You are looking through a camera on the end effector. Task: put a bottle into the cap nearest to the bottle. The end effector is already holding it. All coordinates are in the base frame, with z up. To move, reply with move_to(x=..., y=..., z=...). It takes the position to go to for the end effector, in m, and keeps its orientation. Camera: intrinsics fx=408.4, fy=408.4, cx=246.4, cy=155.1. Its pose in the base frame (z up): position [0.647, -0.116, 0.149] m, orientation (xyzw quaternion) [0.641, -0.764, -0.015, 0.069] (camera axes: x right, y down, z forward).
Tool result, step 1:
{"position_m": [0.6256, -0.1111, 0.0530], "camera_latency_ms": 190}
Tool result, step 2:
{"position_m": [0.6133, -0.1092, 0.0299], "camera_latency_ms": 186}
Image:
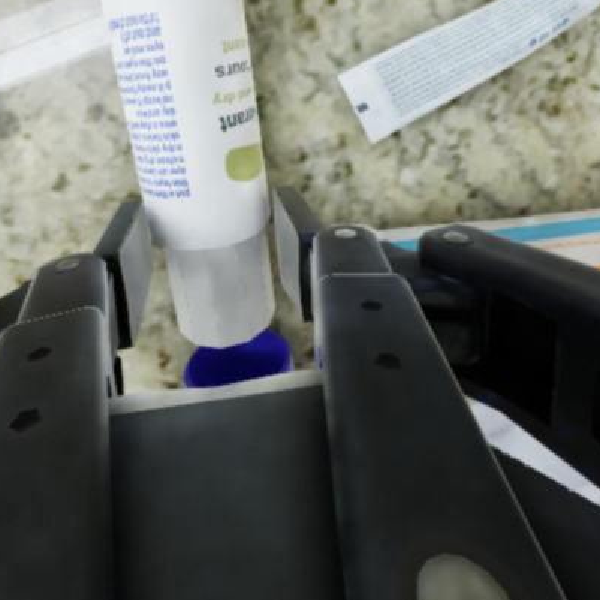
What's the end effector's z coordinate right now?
0.0299
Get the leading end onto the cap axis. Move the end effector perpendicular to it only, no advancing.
move_to(x=0.6133, y=-0.1099, z=0.0294)
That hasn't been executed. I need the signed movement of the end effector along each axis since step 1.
[-0.0123, 0.0019, -0.0231]
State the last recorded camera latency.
186 ms
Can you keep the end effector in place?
move_to(x=0.6133, y=-0.1092, z=0.0299)
